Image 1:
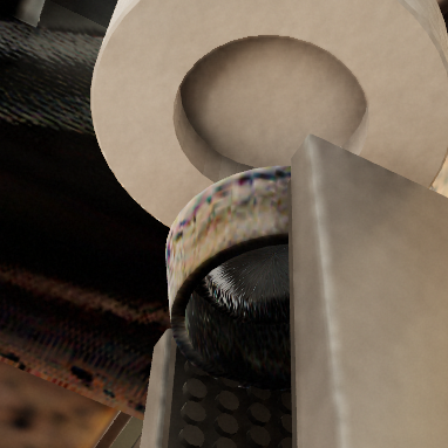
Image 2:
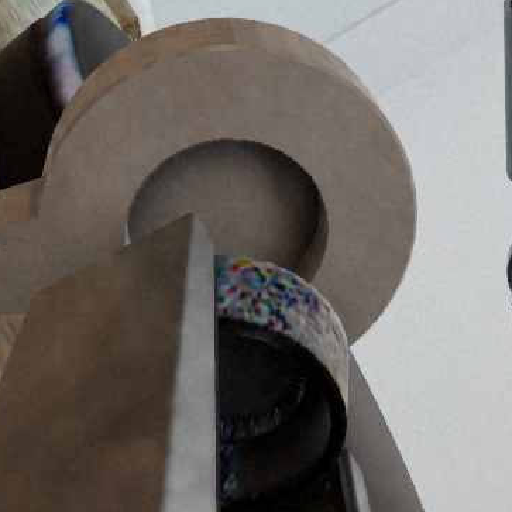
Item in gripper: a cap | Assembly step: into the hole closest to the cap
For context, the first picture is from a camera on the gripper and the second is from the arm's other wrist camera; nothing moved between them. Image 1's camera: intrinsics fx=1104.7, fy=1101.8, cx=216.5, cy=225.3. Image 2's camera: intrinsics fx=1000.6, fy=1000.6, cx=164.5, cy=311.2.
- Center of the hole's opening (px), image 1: (270, 121)
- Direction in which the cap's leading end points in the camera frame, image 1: [-0.08, -0.69, 0.72]
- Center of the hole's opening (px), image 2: (226, 237)
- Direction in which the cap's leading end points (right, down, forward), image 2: [0.15, -0.58, 0.80]

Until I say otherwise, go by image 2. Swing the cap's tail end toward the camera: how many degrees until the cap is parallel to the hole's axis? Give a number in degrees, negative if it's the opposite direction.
5

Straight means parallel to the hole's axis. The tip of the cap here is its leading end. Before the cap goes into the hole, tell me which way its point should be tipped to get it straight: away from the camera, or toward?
Away

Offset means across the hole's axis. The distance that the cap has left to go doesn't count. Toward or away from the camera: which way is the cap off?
Away from the camera

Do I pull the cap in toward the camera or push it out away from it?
Pull it in toward the camera, 1.5 mm.

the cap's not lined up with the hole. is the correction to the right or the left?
to the right

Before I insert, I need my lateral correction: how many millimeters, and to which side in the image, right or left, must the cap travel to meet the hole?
1.8 mm, right
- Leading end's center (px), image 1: (272, 241)
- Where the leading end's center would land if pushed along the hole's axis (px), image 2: (215, 247)
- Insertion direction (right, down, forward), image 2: [-0.02, -0.50, 0.87]

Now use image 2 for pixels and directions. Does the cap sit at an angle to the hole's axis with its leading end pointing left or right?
Right

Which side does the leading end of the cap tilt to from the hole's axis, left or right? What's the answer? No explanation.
Right
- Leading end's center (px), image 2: (230, 350)
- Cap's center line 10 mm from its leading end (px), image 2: (222, 402)
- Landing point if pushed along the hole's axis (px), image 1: (284, 124)
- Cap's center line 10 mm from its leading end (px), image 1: (281, 295)
